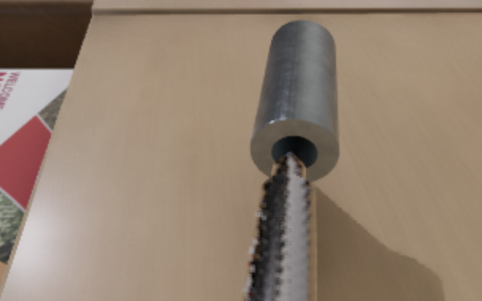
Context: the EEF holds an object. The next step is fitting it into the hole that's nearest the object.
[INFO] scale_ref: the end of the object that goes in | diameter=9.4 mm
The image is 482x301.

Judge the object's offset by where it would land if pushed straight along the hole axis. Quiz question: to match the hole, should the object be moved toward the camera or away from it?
Away from it

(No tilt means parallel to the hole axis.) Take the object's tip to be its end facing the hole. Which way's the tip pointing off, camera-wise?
Away from the camera.
